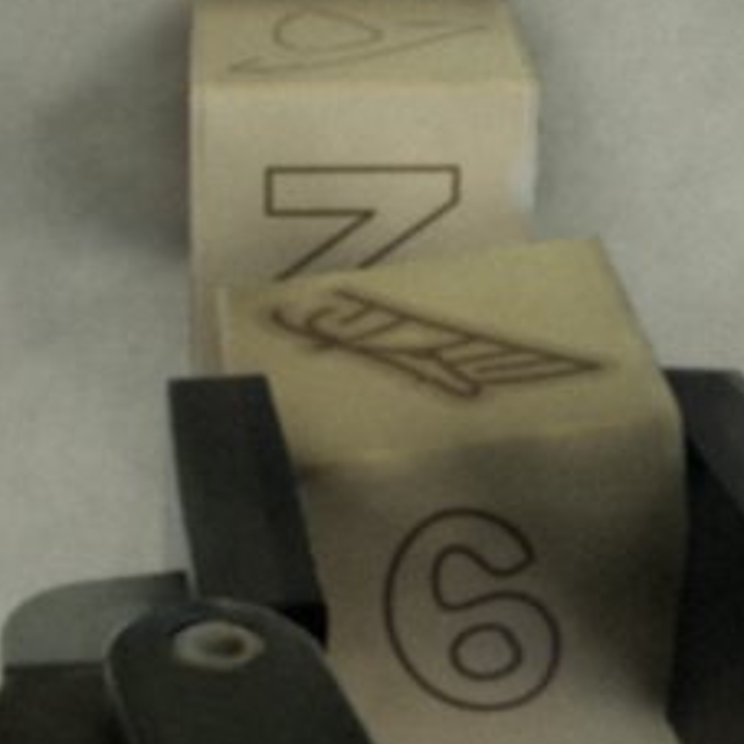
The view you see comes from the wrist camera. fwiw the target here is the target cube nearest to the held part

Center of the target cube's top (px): [360, 245]
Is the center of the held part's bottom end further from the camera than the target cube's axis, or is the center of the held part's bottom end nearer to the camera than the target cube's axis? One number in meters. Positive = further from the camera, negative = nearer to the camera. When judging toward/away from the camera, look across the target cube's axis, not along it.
0.0080
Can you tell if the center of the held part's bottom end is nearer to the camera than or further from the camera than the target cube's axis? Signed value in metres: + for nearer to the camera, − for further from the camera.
-0.0080
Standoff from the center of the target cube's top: 0.0203 m
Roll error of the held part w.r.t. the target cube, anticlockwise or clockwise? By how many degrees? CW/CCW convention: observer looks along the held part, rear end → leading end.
8.0 degrees anticlockwise
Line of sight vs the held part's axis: 29.3 degrees
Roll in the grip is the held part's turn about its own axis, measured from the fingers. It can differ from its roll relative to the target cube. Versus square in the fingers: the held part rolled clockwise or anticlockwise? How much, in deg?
9.6 degrees anticlockwise
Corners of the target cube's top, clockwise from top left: [187, 83], [543, 79], [526, 399], [190, 399]
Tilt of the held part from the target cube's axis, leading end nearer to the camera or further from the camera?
Nearer
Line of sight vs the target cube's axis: 22.2 degrees
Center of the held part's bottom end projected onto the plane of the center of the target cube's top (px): [404, 323]
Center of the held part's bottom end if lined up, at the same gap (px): [375, 341]
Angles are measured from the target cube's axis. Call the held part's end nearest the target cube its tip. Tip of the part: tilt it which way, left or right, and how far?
2.0° to the right
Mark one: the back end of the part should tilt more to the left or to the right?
left
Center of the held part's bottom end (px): [423, 426]
